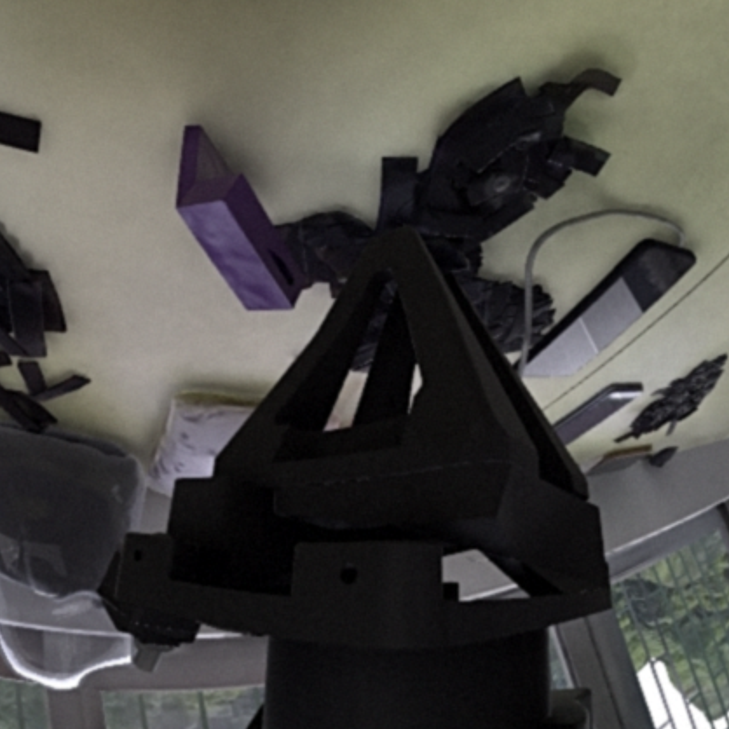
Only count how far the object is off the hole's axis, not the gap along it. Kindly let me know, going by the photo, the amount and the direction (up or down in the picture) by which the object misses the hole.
Down, 1 mm
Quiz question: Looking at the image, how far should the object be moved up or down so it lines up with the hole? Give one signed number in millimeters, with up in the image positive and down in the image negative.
+1 mm
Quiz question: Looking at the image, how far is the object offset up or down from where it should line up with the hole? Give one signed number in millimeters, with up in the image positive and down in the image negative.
-1 mm
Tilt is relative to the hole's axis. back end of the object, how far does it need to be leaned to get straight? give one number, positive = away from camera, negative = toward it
+10°
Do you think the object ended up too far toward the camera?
No
